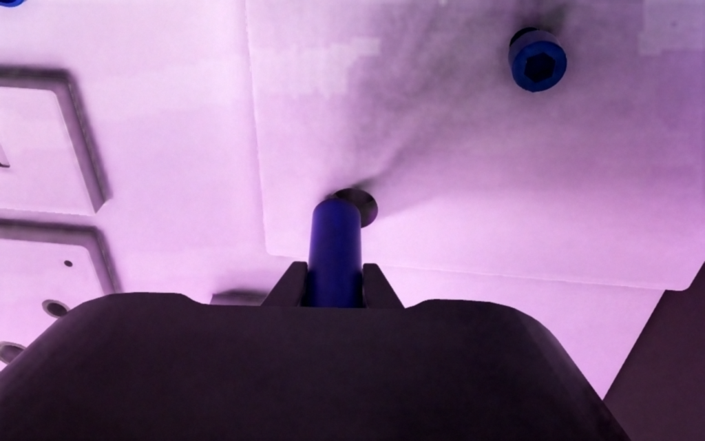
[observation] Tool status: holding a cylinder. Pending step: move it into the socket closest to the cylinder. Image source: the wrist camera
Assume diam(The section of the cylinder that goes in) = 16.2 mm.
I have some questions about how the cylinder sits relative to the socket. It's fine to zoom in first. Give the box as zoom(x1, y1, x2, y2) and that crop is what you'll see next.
zoom(250, 150, 450, 350)
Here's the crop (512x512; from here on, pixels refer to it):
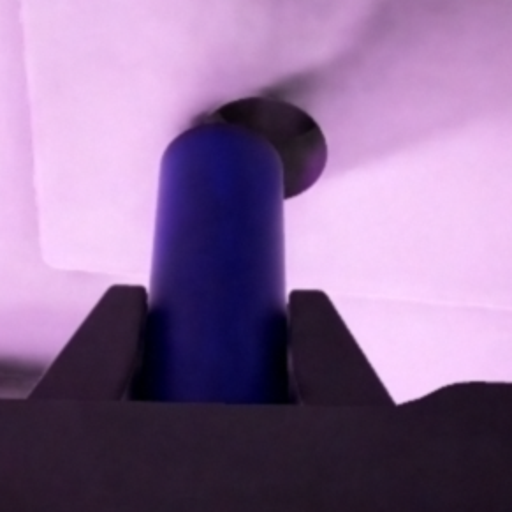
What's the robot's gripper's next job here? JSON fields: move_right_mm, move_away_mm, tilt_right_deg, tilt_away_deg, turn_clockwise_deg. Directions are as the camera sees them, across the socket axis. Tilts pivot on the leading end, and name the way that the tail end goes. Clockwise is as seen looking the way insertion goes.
{"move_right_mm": 4.9, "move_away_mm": -2.6, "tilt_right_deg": -5, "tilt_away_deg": 1, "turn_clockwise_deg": 0}
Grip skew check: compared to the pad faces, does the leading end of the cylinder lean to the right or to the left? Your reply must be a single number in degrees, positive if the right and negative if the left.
0
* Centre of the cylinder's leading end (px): (221, 170)
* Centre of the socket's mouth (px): (262, 151)
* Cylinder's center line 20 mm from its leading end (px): (216, 273)
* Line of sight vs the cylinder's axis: 38°
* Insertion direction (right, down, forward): [0.09, -0.62, 0.78]
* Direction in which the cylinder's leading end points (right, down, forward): [0.01, -0.62, 0.79]
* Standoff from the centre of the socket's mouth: 2.1 mm
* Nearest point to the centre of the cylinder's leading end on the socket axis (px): (261, 161)
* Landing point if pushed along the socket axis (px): (223, 160)
